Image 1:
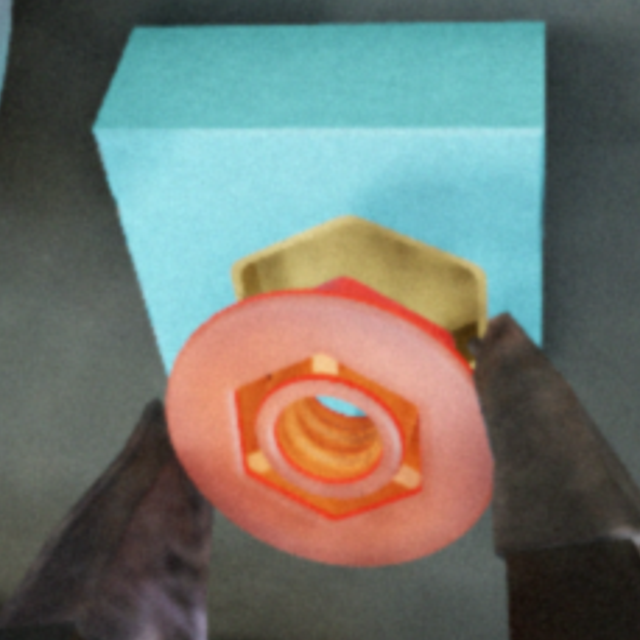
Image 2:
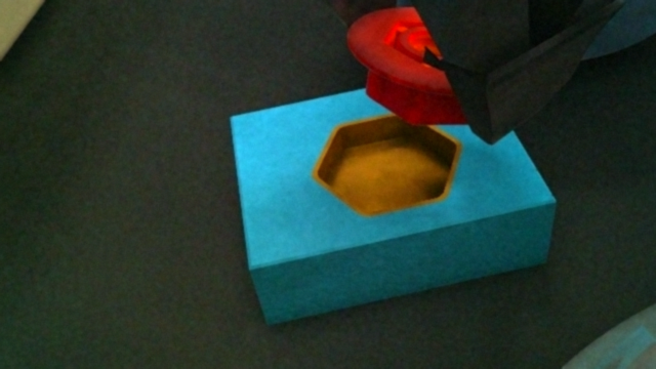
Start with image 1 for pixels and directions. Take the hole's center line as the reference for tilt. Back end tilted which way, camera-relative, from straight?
Toward the camera.

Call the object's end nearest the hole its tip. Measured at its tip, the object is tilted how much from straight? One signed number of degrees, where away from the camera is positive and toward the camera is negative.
+13°

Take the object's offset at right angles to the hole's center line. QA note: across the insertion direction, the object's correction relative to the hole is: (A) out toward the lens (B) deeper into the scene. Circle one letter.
B

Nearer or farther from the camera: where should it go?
farther

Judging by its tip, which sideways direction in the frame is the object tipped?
Right

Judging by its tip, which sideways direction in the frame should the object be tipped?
Left

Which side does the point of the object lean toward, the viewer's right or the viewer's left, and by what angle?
The viewer's right, 7°
